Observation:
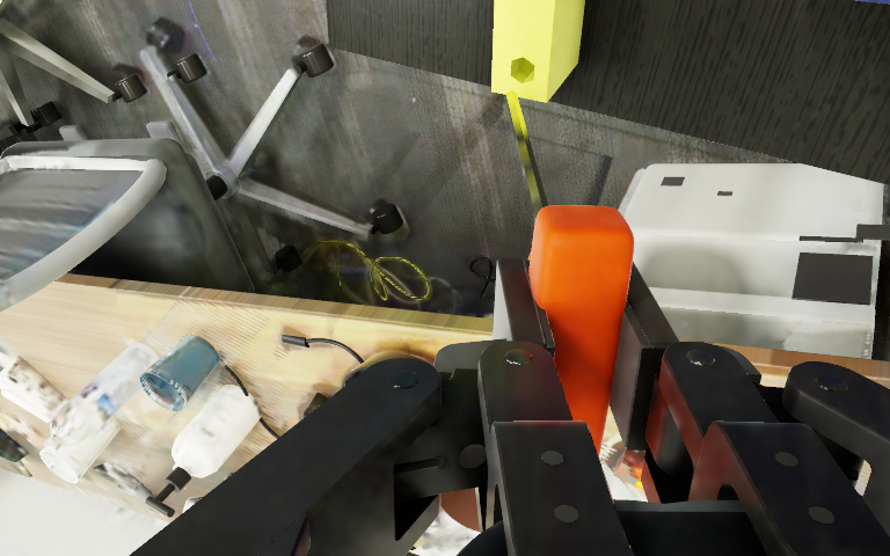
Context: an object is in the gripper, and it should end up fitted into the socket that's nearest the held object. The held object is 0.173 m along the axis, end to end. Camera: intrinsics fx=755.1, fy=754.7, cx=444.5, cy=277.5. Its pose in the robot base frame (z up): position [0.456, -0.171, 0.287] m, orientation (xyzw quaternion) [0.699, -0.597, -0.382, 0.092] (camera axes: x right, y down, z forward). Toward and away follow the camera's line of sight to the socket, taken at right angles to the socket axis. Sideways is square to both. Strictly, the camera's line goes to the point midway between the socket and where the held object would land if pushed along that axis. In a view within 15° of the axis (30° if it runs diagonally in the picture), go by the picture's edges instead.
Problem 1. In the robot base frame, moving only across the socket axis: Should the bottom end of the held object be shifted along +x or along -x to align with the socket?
+x

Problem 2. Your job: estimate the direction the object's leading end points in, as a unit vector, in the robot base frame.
[-0.14, 0.42, -0.90]

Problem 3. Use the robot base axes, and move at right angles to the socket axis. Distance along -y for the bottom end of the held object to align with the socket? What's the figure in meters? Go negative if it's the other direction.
0.002

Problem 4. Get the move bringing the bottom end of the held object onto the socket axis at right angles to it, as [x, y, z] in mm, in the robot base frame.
[8.1, -2.1, 0.0]

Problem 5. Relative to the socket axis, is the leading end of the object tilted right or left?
left

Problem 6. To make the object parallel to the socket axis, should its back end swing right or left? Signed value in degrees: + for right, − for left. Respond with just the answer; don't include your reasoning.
-15

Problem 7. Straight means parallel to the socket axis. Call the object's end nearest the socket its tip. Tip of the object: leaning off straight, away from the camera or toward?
Away

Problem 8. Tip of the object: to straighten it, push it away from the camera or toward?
Toward

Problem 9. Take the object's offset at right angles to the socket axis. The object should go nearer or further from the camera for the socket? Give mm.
Nearer, 8 mm.

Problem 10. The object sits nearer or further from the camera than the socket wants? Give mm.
Further, 8 mm.

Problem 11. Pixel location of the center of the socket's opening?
(522, 70)

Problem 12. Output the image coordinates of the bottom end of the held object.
(510, 95)

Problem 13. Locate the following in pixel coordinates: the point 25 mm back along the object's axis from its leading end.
(515, 118)

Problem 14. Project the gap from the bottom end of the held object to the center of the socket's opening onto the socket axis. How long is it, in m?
0.006 m

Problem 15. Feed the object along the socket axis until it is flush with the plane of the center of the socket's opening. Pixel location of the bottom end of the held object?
(516, 89)
